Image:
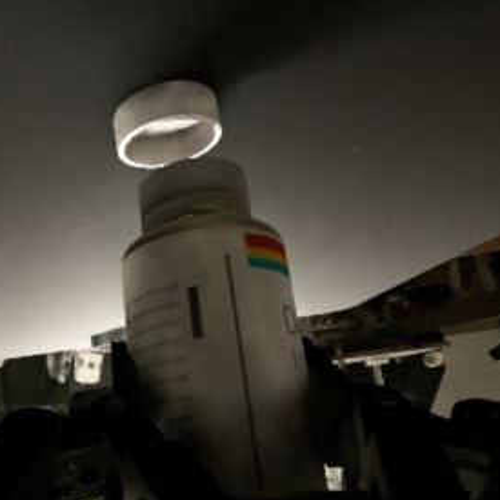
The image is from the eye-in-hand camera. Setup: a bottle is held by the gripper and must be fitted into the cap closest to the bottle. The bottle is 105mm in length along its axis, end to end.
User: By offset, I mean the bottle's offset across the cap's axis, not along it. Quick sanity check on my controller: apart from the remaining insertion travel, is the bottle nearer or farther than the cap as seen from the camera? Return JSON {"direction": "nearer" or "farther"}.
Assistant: {"direction": "nearer"}

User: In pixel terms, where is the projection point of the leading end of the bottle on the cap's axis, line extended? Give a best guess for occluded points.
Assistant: (180, 210)

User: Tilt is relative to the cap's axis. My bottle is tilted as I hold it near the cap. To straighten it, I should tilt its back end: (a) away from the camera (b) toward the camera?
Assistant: a

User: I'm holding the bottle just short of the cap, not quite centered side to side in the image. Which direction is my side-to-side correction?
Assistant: Leftward.

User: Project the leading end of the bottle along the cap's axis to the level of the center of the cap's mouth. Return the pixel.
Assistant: (178, 113)

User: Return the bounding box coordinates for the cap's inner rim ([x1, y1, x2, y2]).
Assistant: [123, 119, 215, 165]

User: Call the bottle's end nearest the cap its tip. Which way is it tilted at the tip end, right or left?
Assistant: right

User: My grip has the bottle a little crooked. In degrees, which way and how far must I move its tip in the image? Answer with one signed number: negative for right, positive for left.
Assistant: 2°

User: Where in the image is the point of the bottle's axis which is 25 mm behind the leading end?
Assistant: (199, 256)

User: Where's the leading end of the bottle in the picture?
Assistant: (190, 186)

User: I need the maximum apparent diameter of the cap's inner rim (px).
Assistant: 94

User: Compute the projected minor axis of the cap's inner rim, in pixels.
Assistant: 42

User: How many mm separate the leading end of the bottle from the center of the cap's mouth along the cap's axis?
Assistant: 27.1 mm

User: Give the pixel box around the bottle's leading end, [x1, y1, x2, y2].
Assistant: [138, 157, 244, 211]

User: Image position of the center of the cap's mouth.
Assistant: (169, 144)

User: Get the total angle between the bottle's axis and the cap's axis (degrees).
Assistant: 8
